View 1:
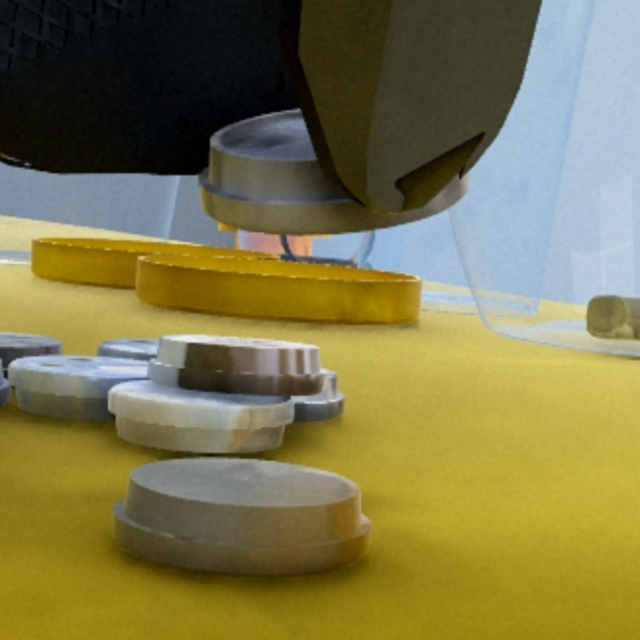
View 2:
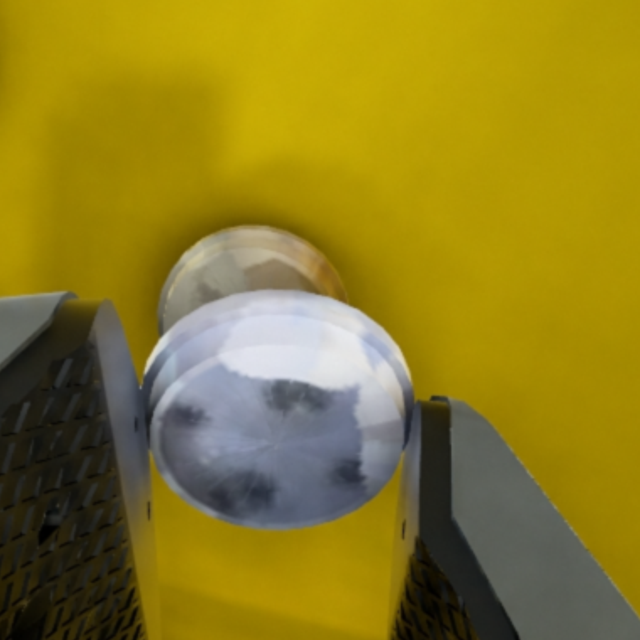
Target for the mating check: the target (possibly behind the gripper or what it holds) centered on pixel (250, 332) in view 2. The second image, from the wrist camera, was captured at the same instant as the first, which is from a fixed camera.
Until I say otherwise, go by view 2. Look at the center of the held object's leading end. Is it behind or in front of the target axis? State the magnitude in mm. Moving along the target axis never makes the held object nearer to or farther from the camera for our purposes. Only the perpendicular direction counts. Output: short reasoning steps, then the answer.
View 2: leading end at (276, 396), target at (250, 332)
View 1: leading end at (336, 197), target at (245, 479)
Let g be the gap along the axis, d the offset away from view 2's camera, and s the offset to the right in view 2
s ≈ 4.4 mm
In view 2 it looks 5.2 mm out along the axis: 0.37 g + 0.93 d - 0.05 s = 5.2
In view 1 it looks 27.7 mm out along the axis: 0.98 g - 0.1 d - 0.17 s = 27.7
Solving: g = 28.5 mm, d = -5.5 mm
So: In front, 5.5 mm
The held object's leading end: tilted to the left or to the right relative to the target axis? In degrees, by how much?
Left, 7°
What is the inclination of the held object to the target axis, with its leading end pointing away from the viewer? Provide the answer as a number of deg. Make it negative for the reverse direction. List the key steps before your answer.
Leading end at (276, 396)
10 mm back along its center line: (276, 473)
If it were straight, that would be at (268, 446)
The difference has a component of 27.5 px away from the viewer
At about 10.37 px/mm, that's 27.5 / 10.37 = 2.7 mm
Its tail end leans asin(2.7 / 10) = 16° that way, so its leading end points toward the viewer
So: -16
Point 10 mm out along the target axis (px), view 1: (251, 380)
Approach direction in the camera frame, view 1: [-0.08, 0.98, 0.17]
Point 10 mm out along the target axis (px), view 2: (241, 363)
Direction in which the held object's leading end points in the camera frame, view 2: [0.01, -0.54, 0.84]
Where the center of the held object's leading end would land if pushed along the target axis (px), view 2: (292, 300)
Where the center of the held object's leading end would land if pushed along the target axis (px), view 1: (316, 485)
